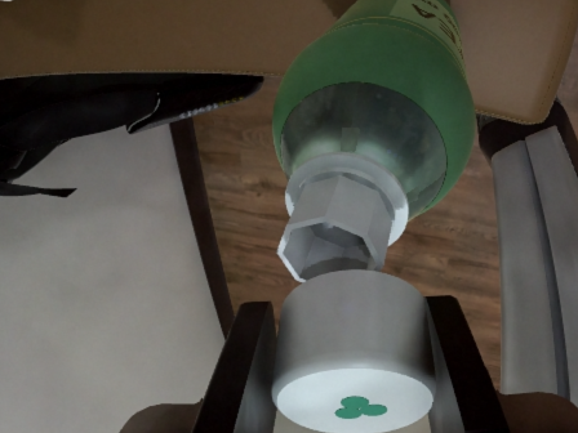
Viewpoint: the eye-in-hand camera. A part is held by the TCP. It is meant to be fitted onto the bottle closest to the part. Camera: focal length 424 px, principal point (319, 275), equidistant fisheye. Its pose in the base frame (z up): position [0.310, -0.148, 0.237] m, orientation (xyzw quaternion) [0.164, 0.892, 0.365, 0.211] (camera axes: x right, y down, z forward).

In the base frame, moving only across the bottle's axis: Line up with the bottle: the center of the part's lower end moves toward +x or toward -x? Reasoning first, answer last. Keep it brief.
Move to the right ≈ -9.1 mm, along [-0.81, 0.59, 0.00]
Move further from the camera ≈ 0.5 mm, along [0.59, 0.81, 0.00]
x: -9.1 × -0.81 + 0.5 × 0.59 = 7.7 mm
So: +x

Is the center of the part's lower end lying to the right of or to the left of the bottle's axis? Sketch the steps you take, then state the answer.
Leading end at (354, 321), bottle at (328, 259)
Gap along the axis ≈ 14.4 mm
Pushed straight on, it lands at (368, 269)
Its miss has a component of 40.6 px to the right
Scale that way ≈ 4.48 px/mm
Offset = 40.6 / 4.48 = 9.1 mm
So: right

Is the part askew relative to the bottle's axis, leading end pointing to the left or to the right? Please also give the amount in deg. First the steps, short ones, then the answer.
Leading end at (354, 321)
10 mm back along its center line: (355, 363)
If it were straight, that would be at (343, 362)
The difference has a component of 11.1 px to the right
At about 5.32 px/mm, that's 11.1 / 5.32 = 2.1 mm
Its rear end leans asin(2.1 / 10) = 12° that way, so its leading end points to the left
So: 12° left

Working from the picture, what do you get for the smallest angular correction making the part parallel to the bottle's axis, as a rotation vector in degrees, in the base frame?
[5, 11, 0]

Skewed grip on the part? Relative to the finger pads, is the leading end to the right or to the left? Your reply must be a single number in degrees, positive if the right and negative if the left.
+1

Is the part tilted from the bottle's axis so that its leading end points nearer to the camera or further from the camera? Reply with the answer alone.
further

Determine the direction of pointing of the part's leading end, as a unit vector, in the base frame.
[0.20, -0.09, -0.98]

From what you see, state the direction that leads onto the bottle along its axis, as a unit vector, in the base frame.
[0.00, 0.00, -1.00]

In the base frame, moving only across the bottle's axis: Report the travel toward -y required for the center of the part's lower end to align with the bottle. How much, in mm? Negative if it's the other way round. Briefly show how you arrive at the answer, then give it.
Move to the right ≈ -9.1 mm, along [-0.81, 0.59, 0.00]
Move further from the camera ≈ 0.5 mm, along [0.59, 0.81, 0.00]
y: -9.1 × 0.59 + 0.5 × 0.81 = -5.0 mm
So: +5.0

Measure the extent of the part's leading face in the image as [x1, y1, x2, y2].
[280, 269, 429, 359]

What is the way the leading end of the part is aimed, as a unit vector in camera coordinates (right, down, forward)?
[0.04, -0.73, 0.68]
